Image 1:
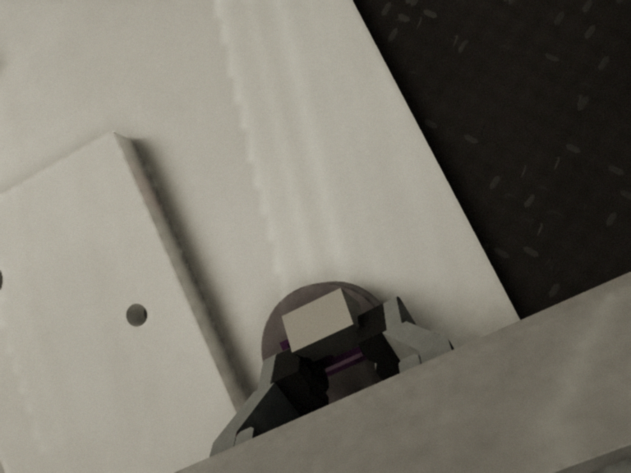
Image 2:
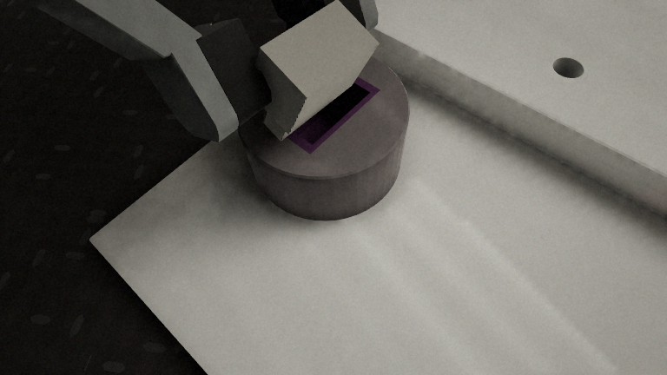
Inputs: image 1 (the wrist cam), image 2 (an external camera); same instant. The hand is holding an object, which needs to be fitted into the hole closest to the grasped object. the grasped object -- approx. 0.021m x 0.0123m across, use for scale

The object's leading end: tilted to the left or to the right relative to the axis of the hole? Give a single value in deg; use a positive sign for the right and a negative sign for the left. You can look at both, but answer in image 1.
14

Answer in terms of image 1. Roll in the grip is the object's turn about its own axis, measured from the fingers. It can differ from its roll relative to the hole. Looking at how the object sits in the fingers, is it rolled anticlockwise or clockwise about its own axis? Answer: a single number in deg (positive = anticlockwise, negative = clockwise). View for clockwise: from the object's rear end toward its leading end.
0

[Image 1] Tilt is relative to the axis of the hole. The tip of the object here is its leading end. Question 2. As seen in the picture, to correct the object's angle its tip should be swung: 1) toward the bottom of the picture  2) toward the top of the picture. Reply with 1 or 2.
2

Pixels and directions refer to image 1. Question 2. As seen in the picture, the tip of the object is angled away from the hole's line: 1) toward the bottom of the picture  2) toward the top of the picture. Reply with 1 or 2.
1

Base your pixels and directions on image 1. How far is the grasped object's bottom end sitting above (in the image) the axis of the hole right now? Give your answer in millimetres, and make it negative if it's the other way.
5.2

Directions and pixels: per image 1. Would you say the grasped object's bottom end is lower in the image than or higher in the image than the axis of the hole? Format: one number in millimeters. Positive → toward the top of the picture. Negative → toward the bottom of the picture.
5.2
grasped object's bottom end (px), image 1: (347, 338)
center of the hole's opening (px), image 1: (324, 349)
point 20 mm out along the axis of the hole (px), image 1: (313, 359)
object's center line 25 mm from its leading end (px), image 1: (317, 320)
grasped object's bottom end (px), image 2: (293, 110)
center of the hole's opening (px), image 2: (322, 104)
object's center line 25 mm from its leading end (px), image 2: (321, 48)
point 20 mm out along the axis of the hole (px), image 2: (316, 44)
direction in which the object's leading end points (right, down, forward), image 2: [-0.31, 0.30, 0.90]
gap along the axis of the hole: 7.1 mm
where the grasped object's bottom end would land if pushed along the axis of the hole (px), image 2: (297, 128)
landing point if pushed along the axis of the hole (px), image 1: (350, 335)

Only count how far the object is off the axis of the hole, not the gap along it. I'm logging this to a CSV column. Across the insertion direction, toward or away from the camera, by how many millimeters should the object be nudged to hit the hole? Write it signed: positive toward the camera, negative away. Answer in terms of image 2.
-7.4

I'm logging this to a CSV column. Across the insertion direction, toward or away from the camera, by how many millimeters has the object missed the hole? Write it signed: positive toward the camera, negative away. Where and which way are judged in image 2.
7.4
